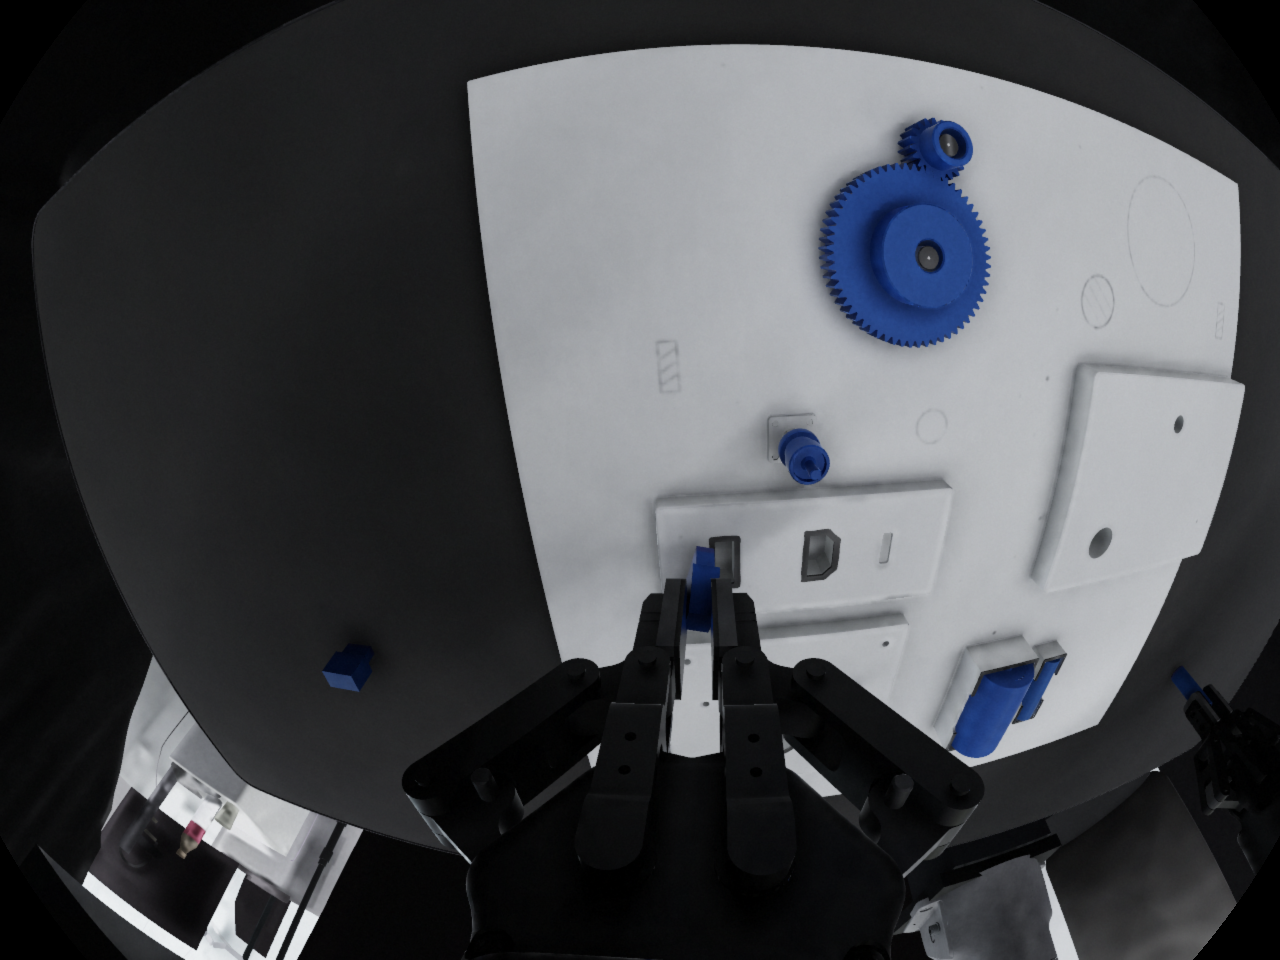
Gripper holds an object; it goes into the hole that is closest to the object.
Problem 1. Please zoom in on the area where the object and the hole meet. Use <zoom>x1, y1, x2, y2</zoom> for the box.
<zoom>630, 500, 780, 650</zoom>
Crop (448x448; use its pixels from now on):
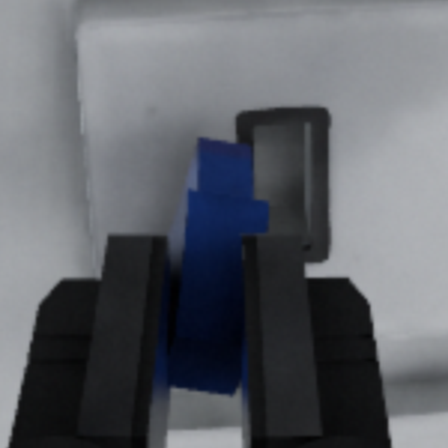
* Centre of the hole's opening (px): [283, 189]
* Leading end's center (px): [208, 191]
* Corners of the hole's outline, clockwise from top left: [252, 125], [312, 121], [312, 250], [255, 253]
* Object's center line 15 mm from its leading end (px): [207, 287]
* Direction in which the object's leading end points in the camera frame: [0.09, -0.63, 0.77]
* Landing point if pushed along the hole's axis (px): [207, 169]

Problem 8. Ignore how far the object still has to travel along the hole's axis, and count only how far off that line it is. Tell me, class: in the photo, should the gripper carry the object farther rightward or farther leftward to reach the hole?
It should carry it farther rightward.

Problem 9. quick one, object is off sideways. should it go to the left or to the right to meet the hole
to the right

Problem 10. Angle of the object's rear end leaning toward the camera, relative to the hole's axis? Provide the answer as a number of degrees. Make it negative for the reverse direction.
-14.5

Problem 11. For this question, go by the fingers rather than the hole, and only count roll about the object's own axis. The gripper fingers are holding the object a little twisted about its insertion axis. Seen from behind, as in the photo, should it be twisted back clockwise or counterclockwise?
Counterclockwise

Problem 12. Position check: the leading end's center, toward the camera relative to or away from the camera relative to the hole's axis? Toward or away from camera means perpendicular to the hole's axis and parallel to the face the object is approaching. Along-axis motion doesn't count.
Toward

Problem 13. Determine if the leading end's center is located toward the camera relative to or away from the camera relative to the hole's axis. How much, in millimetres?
4 mm toward

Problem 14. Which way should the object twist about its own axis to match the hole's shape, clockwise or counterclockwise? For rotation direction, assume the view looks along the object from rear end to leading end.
Counterclockwise

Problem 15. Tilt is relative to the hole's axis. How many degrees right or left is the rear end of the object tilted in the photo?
4.3° left.

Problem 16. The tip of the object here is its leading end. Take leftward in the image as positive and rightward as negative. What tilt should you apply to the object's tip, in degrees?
4.3°
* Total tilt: 15.1 degrees
